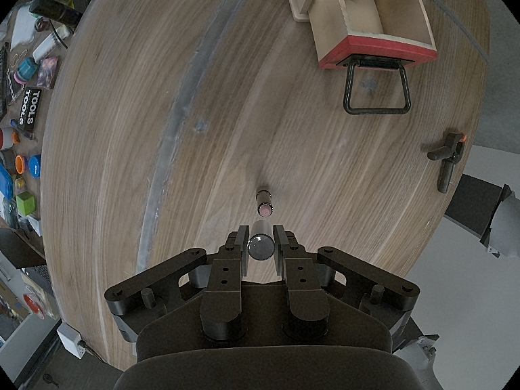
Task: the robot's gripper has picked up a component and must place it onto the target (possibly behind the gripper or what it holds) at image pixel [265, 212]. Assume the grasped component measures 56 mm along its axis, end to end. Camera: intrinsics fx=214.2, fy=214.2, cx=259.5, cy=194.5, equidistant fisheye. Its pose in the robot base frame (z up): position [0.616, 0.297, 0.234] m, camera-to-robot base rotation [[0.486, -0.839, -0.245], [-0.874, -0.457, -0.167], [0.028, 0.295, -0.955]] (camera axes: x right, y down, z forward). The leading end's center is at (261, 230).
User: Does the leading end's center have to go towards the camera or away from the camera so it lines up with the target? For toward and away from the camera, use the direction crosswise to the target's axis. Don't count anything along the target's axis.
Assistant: towards

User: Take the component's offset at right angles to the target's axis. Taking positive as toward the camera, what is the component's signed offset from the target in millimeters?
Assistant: -6.4 mm

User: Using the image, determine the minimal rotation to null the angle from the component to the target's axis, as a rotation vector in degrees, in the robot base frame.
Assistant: [9, -12, 0]

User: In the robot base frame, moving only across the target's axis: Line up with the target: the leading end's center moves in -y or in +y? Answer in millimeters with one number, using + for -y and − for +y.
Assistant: 0.9

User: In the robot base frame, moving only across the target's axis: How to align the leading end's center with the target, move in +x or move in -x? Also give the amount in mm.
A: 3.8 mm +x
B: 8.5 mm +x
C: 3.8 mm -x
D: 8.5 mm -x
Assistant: B

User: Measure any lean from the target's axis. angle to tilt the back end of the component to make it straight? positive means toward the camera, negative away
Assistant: -15°

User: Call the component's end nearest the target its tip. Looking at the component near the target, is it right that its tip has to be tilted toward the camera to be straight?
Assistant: Yes

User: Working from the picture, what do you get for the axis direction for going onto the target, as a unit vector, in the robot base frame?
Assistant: [0.00, 0.00, -1.00]

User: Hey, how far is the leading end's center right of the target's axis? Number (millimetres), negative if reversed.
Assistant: -5.7

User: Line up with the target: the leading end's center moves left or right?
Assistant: right

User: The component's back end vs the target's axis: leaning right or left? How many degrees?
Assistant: 1° left

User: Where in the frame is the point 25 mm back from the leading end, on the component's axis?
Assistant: (261, 236)

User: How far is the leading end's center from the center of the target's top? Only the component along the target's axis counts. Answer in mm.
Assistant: Unclear at this size: roughly 20 to 42 mm. A closer look would help.

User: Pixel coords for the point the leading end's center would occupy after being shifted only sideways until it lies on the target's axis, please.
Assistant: (267, 223)

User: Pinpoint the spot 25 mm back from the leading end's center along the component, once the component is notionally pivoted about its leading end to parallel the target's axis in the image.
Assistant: (262, 244)

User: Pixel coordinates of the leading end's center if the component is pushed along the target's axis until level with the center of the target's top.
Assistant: (260, 218)
